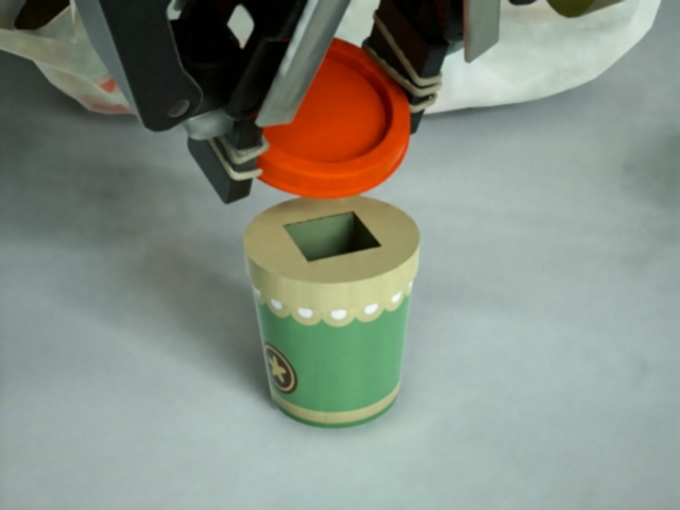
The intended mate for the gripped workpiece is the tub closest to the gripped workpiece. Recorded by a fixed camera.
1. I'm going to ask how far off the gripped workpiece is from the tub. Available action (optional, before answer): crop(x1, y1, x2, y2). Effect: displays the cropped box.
crop(170, 20, 510, 360)
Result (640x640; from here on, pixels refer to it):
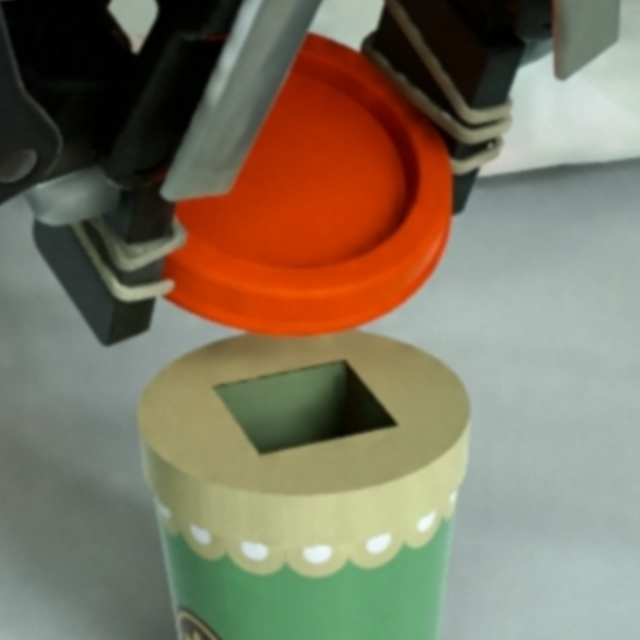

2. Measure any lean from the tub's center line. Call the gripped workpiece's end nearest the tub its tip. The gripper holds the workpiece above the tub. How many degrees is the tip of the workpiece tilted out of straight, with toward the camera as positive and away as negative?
-24°

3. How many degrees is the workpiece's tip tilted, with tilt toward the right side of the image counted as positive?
-12°

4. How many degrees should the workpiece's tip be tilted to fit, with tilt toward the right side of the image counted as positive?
12°

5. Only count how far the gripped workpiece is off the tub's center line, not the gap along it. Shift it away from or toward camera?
Toward

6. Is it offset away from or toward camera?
Away

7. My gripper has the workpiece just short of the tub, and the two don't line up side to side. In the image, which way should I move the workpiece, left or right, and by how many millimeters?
Right, 4.1 mm

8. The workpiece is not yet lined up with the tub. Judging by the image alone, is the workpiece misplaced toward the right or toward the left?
Toward the left

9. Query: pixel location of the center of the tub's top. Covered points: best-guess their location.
(303, 405)

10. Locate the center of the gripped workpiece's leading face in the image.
(268, 187)

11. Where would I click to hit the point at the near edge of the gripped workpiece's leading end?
(253, 334)

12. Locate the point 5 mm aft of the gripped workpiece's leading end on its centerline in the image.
(274, 163)

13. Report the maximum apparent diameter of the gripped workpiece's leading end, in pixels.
374

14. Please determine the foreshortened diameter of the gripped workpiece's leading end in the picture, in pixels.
277

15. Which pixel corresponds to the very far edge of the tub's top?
(300, 326)

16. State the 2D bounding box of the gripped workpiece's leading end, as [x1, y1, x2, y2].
[81, 50, 448, 337]

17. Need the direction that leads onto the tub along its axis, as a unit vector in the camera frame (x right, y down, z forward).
[0.02, 0.85, 0.52]

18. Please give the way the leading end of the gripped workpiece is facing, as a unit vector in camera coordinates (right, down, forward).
[-0.20, 0.56, 0.81]

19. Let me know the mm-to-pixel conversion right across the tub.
7.2

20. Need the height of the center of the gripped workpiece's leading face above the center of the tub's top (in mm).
27.0

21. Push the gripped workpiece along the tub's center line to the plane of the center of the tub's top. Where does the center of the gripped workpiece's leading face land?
(273, 357)

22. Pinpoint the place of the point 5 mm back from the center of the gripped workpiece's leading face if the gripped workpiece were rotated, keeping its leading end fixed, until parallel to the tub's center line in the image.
(267, 154)

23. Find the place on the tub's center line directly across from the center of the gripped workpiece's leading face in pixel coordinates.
(300, 231)
